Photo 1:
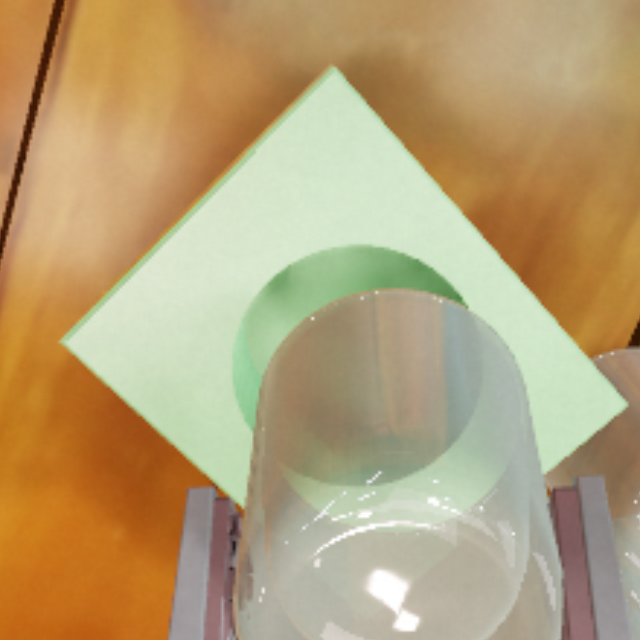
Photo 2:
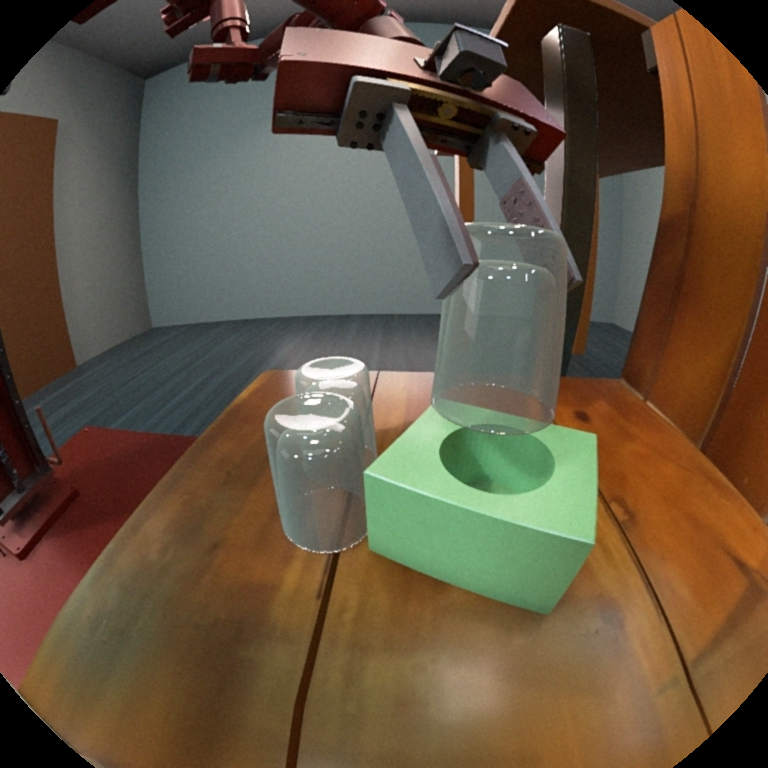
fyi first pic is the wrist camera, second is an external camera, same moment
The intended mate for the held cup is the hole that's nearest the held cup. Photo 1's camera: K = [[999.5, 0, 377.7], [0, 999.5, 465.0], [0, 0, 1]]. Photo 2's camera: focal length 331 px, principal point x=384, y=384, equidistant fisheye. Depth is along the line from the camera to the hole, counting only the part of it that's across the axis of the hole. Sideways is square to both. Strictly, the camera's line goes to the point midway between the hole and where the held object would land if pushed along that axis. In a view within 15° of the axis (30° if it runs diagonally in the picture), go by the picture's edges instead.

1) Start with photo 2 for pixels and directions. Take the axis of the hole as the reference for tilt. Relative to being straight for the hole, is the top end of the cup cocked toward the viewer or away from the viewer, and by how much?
Away from the viewer, 4°
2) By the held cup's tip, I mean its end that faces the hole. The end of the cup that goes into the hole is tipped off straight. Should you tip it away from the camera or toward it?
away
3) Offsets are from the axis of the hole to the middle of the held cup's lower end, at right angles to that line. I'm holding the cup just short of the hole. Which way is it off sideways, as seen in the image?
Left.
